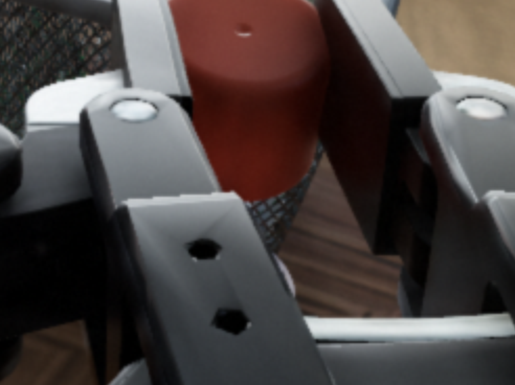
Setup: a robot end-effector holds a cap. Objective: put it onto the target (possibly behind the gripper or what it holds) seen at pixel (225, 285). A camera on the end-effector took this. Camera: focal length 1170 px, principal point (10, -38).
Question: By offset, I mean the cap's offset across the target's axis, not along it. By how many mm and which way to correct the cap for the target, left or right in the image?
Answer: 4 mm right
